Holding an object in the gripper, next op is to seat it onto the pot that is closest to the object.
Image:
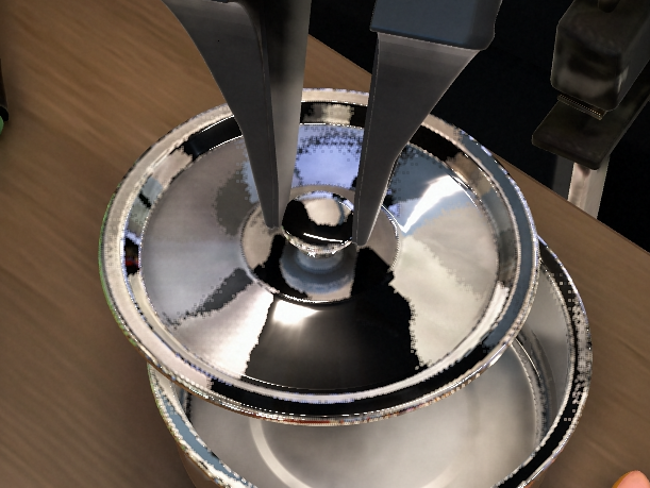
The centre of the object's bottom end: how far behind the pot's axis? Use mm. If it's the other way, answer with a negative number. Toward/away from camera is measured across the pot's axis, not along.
17

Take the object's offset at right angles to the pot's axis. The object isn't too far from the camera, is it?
Yes, it is.

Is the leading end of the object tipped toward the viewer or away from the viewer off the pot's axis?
Toward

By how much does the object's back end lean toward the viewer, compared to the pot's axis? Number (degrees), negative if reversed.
-4

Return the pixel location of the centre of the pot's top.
(369, 339)

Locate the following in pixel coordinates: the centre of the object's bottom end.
(319, 253)

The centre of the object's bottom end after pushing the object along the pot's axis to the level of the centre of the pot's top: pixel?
(318, 273)

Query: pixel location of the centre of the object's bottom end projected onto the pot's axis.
(371, 320)
